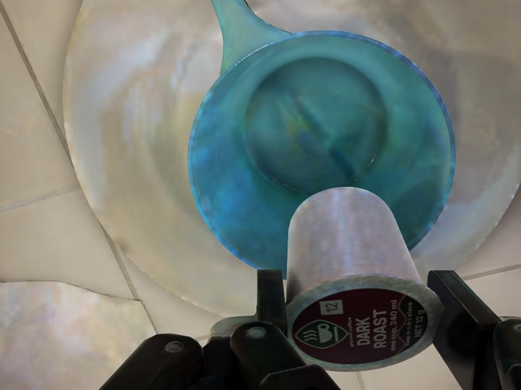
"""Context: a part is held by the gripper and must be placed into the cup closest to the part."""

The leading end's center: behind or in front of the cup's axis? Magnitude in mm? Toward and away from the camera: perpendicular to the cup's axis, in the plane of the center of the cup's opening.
18 mm behind
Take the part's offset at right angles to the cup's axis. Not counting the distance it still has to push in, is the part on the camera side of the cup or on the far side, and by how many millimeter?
On the far side, 18 mm.
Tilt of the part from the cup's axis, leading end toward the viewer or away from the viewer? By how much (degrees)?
21 degrees toward
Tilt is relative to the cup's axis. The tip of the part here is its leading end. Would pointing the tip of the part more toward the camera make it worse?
Yes
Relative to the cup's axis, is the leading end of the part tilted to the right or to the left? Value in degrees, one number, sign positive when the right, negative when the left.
-1
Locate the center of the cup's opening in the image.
(318,169)
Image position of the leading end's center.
(339,220)
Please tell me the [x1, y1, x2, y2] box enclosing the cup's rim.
[191, 36, 450, 280]
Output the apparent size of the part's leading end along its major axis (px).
98
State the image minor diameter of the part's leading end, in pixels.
67
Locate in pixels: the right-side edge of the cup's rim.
(450,149)
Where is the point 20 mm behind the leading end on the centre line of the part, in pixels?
(347,262)
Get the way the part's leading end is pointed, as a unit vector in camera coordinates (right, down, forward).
[-0.01, -0.68, 0.74]
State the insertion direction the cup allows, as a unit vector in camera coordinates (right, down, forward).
[0.07, -0.37, 0.93]
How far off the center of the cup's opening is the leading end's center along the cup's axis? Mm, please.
8 mm
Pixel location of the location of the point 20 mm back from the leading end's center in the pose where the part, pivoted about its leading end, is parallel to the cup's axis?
(343,245)
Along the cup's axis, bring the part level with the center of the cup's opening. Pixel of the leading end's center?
(338,212)
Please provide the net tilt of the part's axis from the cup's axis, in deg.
21
